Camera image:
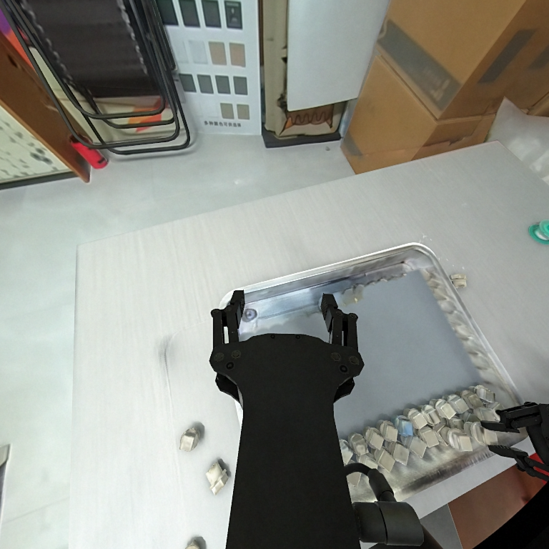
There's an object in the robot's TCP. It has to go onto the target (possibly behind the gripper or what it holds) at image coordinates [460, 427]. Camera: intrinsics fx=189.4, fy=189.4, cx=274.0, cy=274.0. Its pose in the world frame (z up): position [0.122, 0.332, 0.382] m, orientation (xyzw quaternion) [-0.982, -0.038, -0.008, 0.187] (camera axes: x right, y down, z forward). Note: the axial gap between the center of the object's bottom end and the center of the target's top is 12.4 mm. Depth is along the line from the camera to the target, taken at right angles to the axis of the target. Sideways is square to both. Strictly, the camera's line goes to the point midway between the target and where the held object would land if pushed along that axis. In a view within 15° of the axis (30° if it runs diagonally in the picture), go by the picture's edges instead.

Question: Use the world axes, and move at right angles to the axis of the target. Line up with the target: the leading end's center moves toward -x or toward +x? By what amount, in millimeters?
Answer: 2 mm -x
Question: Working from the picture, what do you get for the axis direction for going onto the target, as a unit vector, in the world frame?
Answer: [0.00, 0.00, -1.00]
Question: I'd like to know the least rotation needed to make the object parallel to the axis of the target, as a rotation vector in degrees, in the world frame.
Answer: [2, 0, 0]
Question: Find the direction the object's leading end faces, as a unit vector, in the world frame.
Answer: [0.01, -0.03, -1.00]
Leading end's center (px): (469, 429)
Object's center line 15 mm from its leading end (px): (480, 433)
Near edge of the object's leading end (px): (462, 426)
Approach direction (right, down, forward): [-0.03, 0.37, 0.93]
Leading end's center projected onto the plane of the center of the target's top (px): (461, 426)
